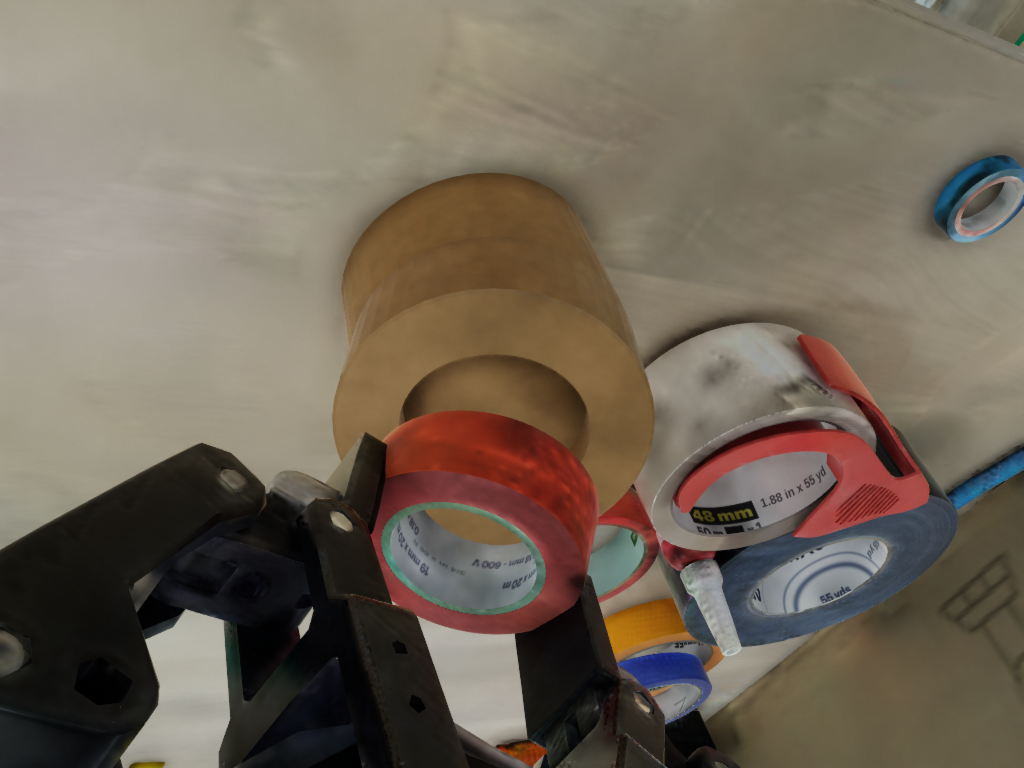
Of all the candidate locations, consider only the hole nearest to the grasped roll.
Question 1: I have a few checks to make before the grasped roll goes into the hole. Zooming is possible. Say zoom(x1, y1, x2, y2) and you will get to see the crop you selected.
zoom(260, 80, 770, 590)
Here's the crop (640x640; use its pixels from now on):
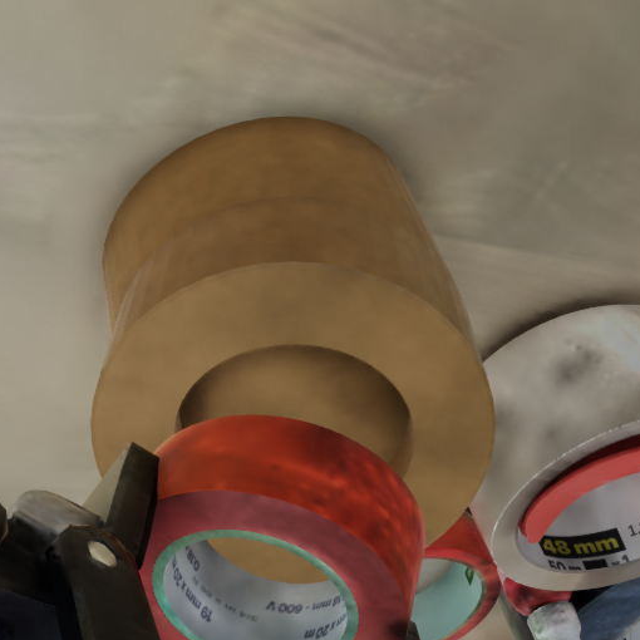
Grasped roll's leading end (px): (280, 522)
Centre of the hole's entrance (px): (294, 444)
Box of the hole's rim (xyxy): [174, 345, 414, 533]
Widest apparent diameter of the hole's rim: 240 px
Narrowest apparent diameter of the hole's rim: 189 px
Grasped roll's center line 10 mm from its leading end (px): (268, 563)
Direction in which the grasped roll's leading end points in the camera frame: [0.18, -0.60, 0.78]
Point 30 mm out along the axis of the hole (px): (294, 535)
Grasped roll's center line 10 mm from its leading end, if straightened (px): (280, 560)
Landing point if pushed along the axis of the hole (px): (282, 399)

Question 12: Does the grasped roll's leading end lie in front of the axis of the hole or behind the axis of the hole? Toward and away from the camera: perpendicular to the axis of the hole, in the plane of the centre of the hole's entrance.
In front

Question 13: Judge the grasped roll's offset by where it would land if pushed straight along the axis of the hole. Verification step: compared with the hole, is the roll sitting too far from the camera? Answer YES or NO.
NO

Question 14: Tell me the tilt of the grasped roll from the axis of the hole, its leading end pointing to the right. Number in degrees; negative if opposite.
11.5

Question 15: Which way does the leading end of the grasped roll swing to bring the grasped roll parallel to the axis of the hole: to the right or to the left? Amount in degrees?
11.5° left

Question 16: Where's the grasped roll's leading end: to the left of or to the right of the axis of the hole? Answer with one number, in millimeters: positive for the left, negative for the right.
2.6

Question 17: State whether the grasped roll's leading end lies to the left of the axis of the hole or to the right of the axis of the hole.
Left

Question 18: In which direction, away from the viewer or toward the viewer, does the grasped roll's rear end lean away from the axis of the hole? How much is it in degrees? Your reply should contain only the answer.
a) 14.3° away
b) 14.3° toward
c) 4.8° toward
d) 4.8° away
d

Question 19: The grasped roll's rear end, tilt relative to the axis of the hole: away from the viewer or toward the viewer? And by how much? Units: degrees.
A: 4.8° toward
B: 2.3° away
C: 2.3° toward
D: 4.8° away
D
